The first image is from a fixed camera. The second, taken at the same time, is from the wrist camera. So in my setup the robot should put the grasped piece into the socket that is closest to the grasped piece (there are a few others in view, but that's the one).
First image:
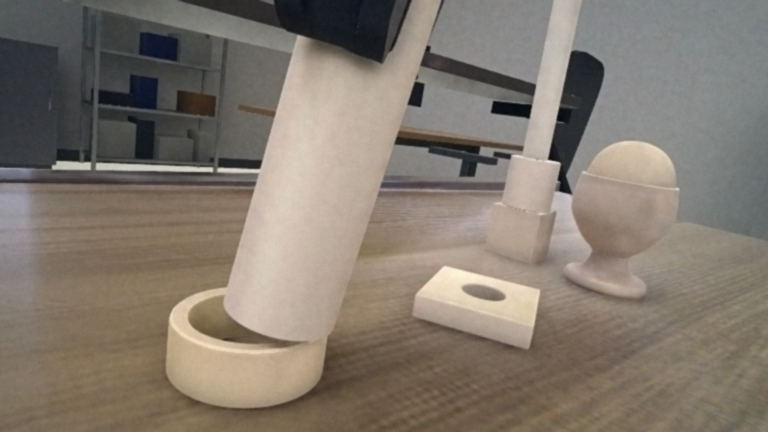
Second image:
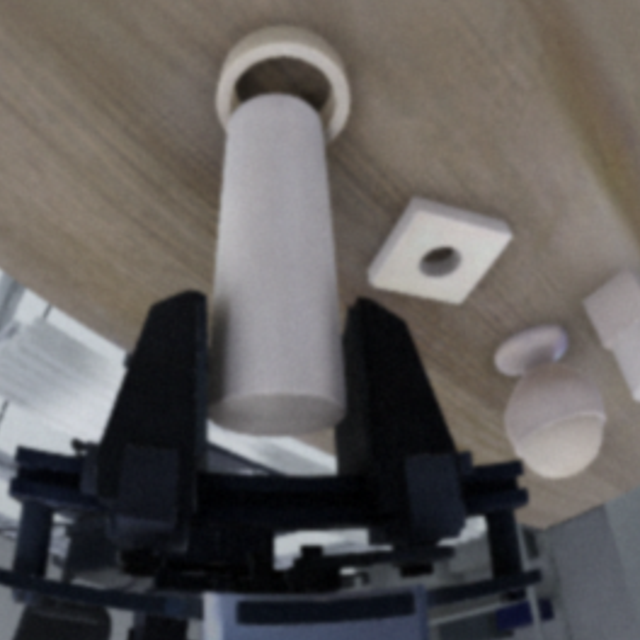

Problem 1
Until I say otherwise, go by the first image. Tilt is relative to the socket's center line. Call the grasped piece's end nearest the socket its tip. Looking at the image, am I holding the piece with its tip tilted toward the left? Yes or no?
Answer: Yes

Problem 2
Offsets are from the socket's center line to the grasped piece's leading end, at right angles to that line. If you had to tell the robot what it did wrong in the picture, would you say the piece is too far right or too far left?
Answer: I'd say it's too far right.

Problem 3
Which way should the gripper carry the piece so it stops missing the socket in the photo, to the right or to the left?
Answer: It should carry it to the left.

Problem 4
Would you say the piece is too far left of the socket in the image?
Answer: No

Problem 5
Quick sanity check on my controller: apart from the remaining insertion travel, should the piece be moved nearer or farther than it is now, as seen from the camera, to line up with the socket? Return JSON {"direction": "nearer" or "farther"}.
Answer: {"direction": "farther"}

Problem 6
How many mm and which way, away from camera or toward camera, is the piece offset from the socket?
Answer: 4.1 mm toward the camera.

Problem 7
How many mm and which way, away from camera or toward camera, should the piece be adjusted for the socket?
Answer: 4.1 mm away from the camera.
